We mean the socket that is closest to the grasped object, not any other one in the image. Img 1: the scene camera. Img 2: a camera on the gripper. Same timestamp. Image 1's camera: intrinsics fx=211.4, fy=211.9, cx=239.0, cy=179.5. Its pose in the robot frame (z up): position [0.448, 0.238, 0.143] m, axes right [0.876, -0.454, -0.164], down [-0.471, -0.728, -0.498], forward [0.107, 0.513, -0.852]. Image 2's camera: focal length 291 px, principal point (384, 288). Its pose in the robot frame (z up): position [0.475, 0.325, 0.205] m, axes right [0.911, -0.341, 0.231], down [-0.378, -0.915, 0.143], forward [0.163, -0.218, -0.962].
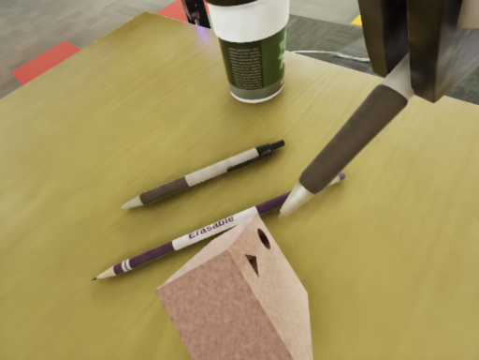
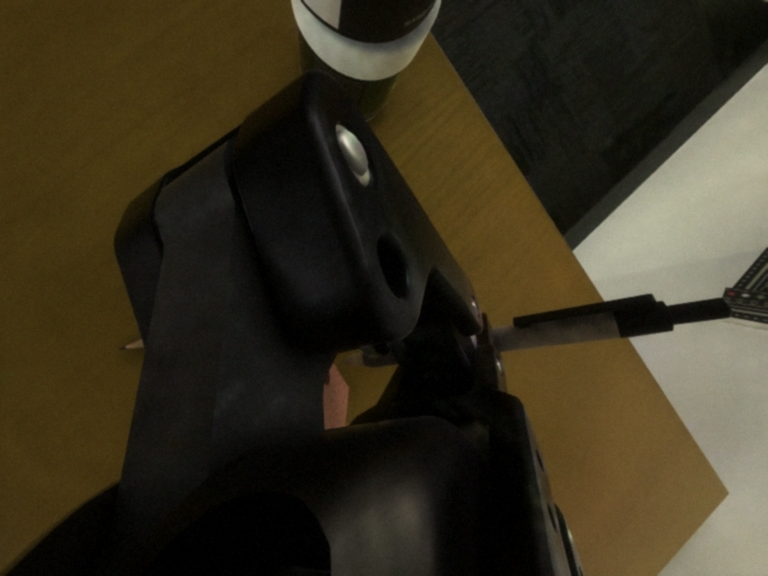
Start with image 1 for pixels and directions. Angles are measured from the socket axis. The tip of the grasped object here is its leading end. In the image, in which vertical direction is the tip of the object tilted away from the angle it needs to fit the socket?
Down

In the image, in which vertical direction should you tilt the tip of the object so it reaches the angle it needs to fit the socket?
Up

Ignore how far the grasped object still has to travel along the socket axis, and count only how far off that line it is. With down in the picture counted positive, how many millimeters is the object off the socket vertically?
-4.2 mm

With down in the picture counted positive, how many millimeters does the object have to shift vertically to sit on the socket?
4.2 mm

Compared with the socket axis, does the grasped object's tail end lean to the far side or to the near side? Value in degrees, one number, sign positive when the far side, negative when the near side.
-19

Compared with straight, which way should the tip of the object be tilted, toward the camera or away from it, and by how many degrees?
Toward the camera, 19°

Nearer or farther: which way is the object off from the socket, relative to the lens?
Farther

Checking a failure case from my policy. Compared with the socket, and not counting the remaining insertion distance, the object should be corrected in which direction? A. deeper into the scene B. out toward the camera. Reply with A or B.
B
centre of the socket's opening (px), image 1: (264, 238)
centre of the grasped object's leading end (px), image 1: (278, 217)
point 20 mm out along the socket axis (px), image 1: (307, 214)
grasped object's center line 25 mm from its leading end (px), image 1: (319, 173)
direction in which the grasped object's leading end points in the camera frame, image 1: [-0.50, 0.73, 0.46]
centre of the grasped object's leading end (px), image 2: (340, 361)
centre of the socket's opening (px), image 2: (326, 375)
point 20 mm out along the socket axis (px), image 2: (362, 369)
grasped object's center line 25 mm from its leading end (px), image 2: (378, 356)
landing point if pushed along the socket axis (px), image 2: (325, 364)
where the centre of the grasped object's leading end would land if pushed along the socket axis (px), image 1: (261, 227)

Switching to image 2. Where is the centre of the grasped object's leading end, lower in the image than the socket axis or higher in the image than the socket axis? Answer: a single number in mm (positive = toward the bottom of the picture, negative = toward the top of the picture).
-6.0

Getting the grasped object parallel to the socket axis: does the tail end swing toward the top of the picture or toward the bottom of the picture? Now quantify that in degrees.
2 degrees up

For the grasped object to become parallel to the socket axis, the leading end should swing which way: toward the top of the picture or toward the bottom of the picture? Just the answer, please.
down
